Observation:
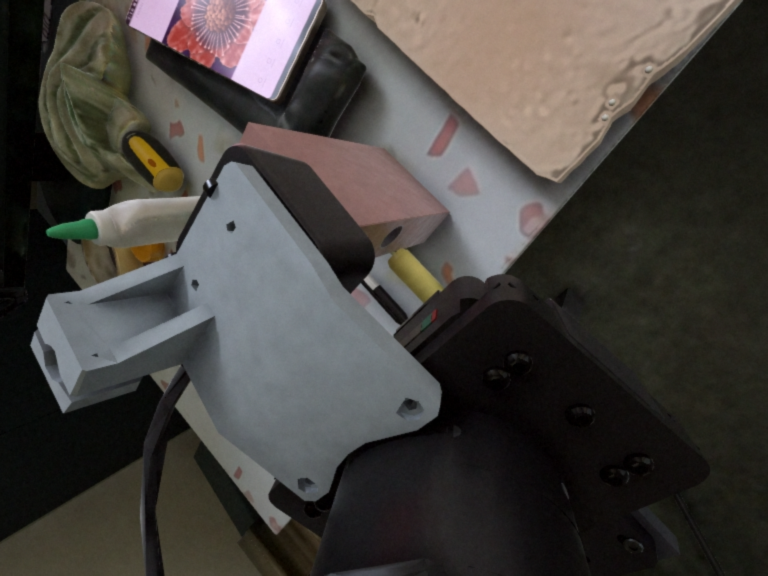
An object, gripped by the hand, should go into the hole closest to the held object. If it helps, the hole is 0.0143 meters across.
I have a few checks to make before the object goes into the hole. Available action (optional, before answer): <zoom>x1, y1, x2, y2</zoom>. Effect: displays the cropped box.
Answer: <zoom>350, 210, 450, 310</zoom>
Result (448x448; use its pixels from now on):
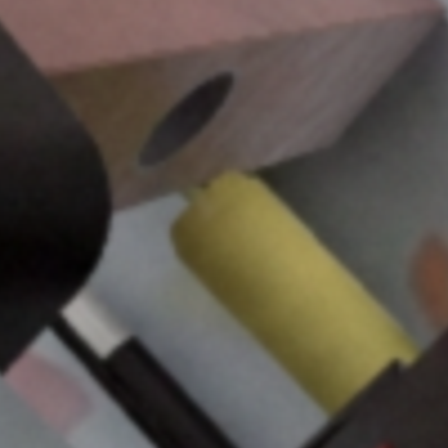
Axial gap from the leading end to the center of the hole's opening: 6.2 mm
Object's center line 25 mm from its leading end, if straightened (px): (351, 360)
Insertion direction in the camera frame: [-0.67, -0.72, 0.19]
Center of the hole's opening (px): (186, 120)
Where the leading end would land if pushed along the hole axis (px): (163, 163)
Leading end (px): (200, 202)
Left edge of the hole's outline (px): (139, 166)
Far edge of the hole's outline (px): (197, 133)
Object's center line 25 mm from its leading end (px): (353, 360)

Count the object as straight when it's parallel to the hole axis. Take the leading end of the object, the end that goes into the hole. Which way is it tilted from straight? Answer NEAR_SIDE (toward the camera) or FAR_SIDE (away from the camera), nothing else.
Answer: NEAR_SIDE
